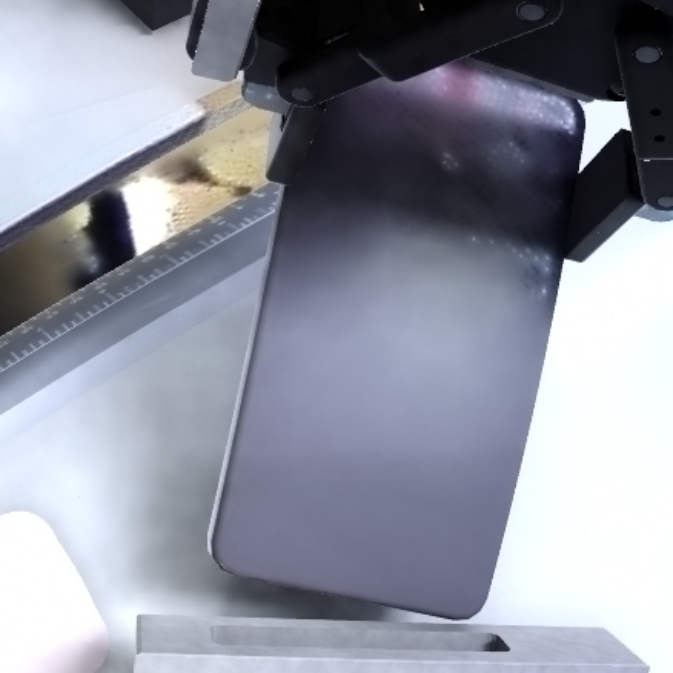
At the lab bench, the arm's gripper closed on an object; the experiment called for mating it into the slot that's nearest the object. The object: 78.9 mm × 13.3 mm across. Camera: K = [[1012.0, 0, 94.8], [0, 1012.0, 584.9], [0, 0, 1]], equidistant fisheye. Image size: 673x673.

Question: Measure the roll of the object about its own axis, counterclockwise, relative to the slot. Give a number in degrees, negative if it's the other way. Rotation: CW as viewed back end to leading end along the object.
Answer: 1

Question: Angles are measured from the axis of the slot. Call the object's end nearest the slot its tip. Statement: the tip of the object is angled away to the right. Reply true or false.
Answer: false

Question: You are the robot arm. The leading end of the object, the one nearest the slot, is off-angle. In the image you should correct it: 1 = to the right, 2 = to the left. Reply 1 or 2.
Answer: 1

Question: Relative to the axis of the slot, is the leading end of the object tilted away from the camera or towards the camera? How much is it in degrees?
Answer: towards, 7°

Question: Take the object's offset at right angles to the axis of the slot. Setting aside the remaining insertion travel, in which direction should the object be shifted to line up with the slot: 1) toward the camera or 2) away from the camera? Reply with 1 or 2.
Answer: 1

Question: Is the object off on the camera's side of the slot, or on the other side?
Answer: the other side
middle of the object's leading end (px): [343, 595]
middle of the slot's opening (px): [362, 638]
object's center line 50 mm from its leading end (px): [386, 414]
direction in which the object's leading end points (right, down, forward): [-0.19, 0.96, 0.22]
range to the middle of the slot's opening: 26.5 cm
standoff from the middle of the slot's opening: 6.8 mm
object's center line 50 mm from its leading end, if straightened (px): [360, 411]
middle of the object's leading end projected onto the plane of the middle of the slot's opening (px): [341, 619]
